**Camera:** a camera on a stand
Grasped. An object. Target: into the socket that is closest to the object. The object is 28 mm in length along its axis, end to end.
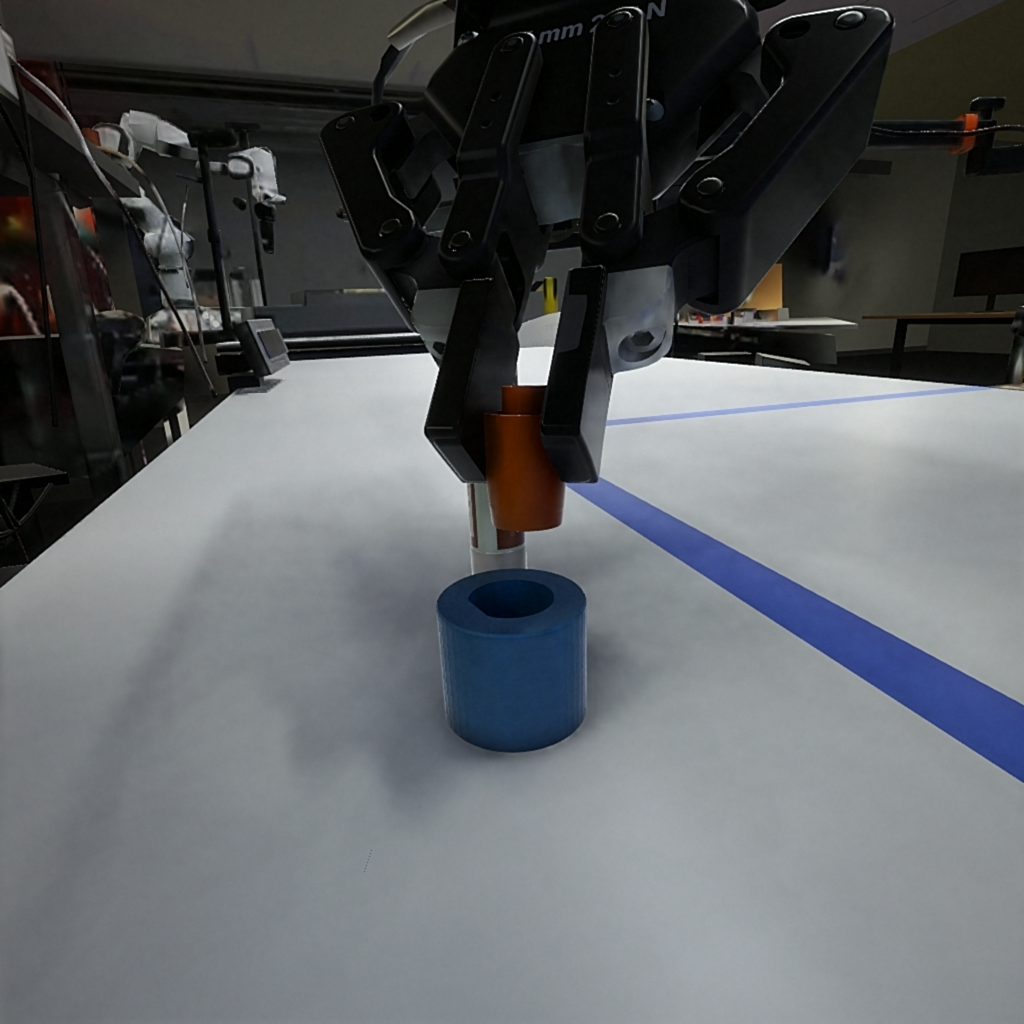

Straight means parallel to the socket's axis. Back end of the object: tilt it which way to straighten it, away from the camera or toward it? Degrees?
Toward the camera, 5°
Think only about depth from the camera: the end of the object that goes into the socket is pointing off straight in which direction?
Toward the camera
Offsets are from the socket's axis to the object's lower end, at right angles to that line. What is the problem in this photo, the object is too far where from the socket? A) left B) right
B
